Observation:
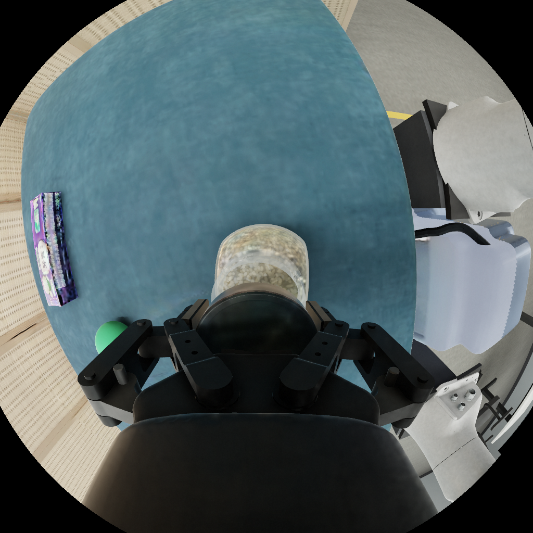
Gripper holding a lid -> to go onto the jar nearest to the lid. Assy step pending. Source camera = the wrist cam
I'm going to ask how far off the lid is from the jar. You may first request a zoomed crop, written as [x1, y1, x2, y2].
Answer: [180, 190, 410, 420]
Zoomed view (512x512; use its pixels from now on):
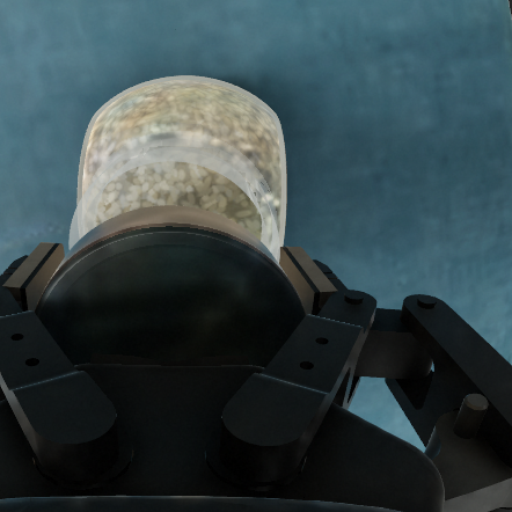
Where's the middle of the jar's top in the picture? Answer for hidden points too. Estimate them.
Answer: (172, 255)
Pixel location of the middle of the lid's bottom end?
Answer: (169, 325)
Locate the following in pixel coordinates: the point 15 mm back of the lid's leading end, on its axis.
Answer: (170, 353)
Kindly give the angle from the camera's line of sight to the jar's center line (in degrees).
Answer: 24°
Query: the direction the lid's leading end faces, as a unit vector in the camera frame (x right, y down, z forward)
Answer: [-0.05, -0.12, 0.99]
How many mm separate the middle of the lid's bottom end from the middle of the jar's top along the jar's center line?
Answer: 15 mm
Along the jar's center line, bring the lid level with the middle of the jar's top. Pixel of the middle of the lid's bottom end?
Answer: (174, 298)
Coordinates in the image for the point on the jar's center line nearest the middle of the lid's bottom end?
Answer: (167, 279)
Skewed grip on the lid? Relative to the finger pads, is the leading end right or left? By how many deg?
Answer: left, 1°
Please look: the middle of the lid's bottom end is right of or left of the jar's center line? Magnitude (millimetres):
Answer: right, 3 mm
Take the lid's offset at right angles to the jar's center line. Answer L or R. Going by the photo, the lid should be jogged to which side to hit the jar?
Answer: L
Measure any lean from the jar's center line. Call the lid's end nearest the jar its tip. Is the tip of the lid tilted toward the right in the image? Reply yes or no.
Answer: no
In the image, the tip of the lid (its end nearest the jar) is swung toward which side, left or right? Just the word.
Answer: left
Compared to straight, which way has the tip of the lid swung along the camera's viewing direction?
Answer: Away from the camera
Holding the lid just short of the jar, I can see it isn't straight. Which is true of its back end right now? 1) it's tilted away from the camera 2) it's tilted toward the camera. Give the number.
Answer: 2
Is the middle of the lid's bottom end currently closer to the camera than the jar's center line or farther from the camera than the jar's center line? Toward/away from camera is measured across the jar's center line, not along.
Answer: farther
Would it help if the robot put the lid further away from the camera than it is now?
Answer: No
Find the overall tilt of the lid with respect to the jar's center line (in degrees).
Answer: 8°
